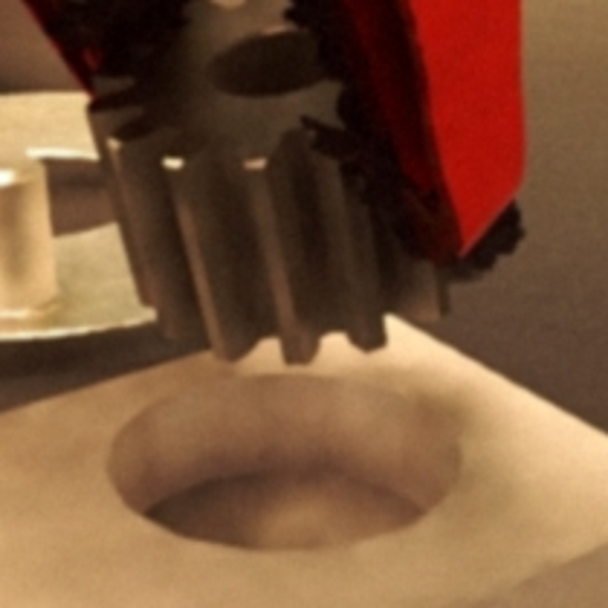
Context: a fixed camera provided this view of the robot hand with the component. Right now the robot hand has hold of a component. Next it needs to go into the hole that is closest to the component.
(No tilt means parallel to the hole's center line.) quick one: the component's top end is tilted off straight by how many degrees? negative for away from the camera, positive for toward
+10°

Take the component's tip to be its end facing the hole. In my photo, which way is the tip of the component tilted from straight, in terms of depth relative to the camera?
Away from the camera

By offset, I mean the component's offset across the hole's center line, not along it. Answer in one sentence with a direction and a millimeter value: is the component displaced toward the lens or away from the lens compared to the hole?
It is displaced 4.6 mm away from the lens.

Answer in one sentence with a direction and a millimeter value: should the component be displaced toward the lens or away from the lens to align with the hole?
It should be displaced 4.6 mm toward the lens.

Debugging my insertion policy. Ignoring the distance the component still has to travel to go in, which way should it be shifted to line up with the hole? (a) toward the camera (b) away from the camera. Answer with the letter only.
a

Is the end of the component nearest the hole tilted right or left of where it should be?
right

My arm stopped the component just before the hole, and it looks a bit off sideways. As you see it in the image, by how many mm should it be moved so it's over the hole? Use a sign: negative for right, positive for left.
+3.9 mm

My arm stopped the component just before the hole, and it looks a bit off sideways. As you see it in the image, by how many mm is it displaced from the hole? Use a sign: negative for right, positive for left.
-3.9 mm

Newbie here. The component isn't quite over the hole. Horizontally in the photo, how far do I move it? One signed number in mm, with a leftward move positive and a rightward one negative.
+3.9 mm
